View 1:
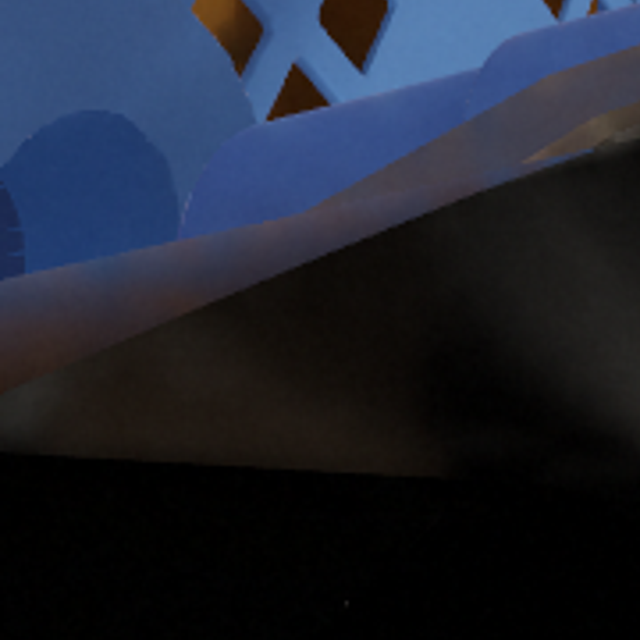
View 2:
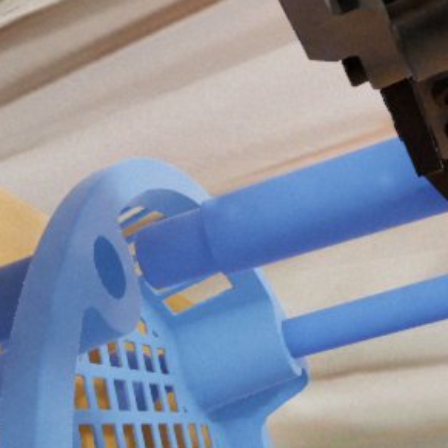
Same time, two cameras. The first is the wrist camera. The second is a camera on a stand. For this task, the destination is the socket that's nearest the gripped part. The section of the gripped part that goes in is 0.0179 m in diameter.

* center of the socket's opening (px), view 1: [82, 250]
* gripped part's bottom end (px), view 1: [252, 261]
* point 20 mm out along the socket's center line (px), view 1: [359, 189]
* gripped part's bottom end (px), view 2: [146, 259]
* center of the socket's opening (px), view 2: [109, 267]
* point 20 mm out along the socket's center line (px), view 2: [173, 245]
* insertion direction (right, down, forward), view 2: [-0.87, 0.32, 0.37]
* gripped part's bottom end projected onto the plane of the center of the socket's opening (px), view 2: [107, 273]
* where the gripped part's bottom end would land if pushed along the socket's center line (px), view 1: [83, 298]

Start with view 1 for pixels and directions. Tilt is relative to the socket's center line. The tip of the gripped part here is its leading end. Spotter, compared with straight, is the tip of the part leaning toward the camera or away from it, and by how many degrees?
Toward the camera, 2°

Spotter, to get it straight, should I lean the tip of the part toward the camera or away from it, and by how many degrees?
Away from the camera, 2°

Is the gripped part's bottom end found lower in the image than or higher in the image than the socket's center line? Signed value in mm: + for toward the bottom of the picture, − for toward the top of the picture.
3.2

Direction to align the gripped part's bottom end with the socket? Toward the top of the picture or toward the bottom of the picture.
up

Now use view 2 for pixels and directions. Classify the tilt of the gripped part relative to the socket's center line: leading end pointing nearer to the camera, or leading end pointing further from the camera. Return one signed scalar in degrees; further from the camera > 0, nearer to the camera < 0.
-3

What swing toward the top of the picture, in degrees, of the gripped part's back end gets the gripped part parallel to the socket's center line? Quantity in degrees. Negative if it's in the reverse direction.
1
